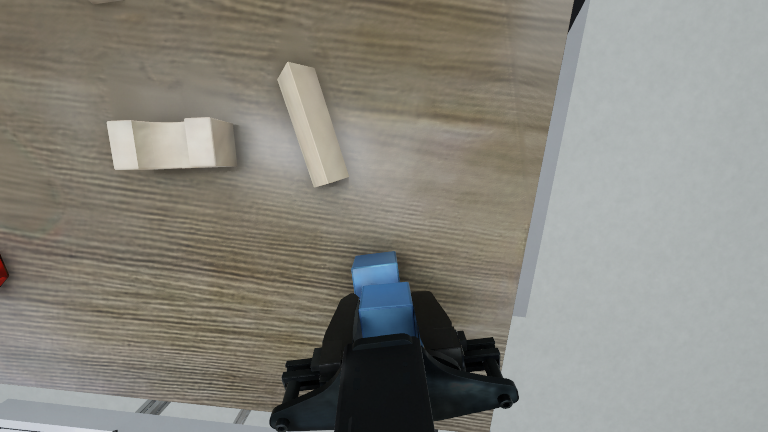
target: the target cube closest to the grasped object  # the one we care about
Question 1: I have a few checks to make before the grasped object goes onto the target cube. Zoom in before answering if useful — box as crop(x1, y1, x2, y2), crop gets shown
crop(320, 230, 470, 380)
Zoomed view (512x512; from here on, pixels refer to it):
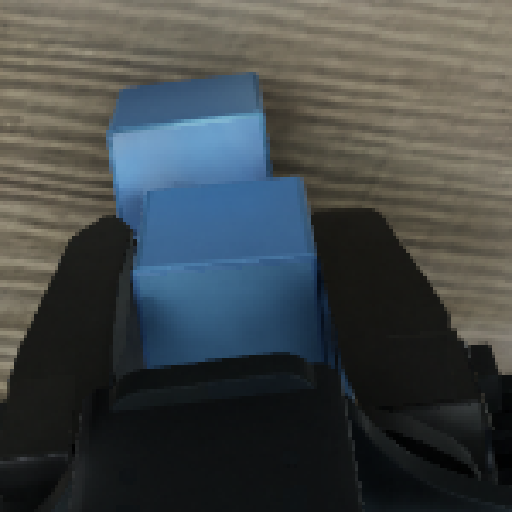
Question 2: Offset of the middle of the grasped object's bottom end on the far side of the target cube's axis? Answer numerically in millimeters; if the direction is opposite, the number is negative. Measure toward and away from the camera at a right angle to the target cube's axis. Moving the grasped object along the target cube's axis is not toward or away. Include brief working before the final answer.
Leading end at (231, 251), target cube at (194, 198)
Gap along the axis ≈ 3.1 mm
Pushed straight on, it lands at (231, 244)
Its miss has a component of 45.7 px away from the camera
Scale that way ≈ 5.07 px/mm
Offset = 45.7 / 5.07 = 9.0 mm
Answer: 9.0
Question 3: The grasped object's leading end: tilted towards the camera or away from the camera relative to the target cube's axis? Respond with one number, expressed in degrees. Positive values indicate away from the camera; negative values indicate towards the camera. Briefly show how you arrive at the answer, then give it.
If it were straight, the grasped object would be seen about 24° from end-on
It's seen about 28° from end-on
Its back end leans 28 - 24 = 4° away from the camera, so its leading end points towards the camera
Answer: -4
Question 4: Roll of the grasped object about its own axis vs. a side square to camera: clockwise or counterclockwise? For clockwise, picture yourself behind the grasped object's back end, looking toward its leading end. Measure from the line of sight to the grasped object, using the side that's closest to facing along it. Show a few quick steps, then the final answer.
Across its leading end, its midline runs from (152, 259) to (310, 244)
Square to the camera, that would run from (152, 253) to (310, 250)
So it's rolled about 5° counterclockwise
Answer: Counterclockwise
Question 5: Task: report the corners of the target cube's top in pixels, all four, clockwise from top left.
(103, 130), (265, 110), (284, 265), (126, 284)
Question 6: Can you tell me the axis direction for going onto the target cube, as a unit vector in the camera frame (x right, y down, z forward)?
[0.00, -0.16, 0.99]
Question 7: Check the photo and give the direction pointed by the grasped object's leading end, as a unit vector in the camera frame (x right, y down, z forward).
[0.00, -0.22, 0.98]
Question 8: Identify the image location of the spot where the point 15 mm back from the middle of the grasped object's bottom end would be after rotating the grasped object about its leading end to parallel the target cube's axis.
(232, 289)
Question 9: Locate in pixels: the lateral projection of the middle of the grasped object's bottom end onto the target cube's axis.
(194, 205)
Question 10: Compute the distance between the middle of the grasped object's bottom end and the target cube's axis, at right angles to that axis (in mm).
11.3
